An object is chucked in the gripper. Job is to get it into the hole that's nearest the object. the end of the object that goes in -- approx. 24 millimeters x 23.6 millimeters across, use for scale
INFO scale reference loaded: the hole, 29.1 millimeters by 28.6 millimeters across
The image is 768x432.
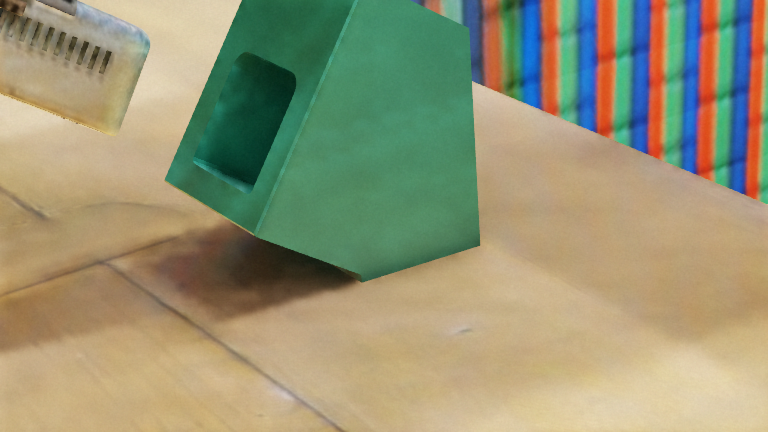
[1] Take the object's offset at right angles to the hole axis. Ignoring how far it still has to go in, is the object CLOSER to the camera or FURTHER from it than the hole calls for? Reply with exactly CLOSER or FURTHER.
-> CLOSER
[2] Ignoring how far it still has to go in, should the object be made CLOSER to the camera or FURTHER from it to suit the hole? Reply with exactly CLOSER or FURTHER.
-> FURTHER
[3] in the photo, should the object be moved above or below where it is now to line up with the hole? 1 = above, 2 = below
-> 1
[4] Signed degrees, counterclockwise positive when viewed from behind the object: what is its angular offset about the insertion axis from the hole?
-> +5.8
